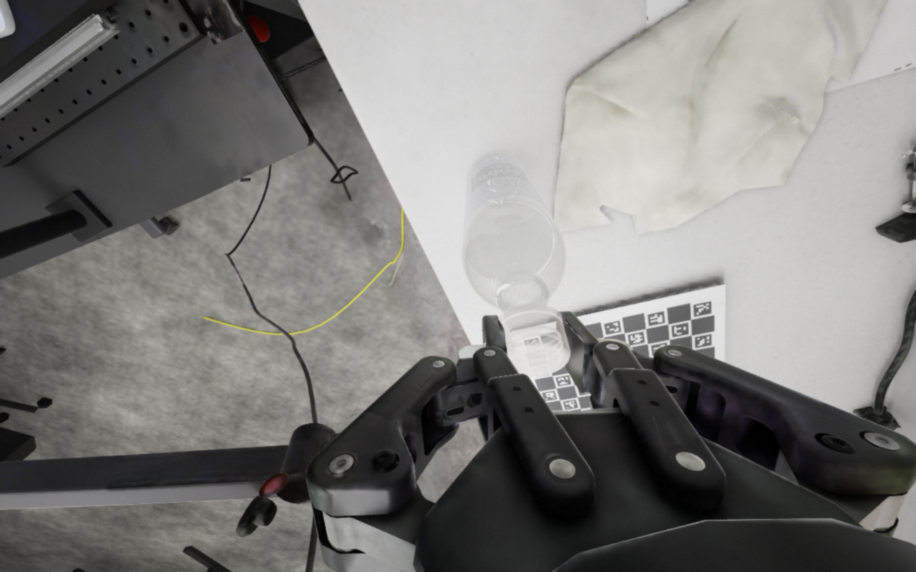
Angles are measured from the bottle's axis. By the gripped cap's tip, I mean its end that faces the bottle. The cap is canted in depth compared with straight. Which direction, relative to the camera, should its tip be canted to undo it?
Away from the camera
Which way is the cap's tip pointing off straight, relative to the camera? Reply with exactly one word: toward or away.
toward
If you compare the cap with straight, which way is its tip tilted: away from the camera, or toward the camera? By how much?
Toward the camera, 19 degrees
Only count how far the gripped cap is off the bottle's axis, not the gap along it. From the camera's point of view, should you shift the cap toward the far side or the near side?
The far side
